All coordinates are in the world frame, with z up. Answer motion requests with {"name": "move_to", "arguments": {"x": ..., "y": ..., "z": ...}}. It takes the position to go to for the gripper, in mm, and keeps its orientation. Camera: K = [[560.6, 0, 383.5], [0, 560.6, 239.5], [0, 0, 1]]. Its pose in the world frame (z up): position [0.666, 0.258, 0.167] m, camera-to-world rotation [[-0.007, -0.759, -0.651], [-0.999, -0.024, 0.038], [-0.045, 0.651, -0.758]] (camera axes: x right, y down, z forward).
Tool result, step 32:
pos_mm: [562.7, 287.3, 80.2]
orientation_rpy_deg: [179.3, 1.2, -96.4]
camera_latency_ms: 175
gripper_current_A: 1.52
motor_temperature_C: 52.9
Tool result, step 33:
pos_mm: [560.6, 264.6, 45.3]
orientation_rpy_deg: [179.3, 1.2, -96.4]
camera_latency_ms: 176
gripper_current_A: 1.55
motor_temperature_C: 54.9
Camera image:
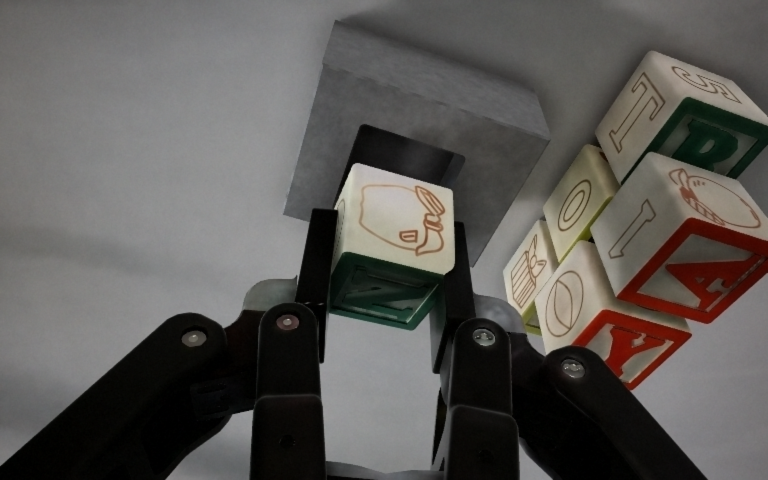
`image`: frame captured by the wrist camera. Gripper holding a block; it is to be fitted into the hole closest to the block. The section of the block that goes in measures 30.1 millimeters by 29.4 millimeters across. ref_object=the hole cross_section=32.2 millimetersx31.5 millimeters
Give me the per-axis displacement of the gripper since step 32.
[-2.1, -22.7, -34.9]

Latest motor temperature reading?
54.9 C

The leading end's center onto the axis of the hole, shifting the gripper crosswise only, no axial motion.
{"name": "move_to", "arguments": {"x": 565.2, "y": 262.2, "z": 45.3}}
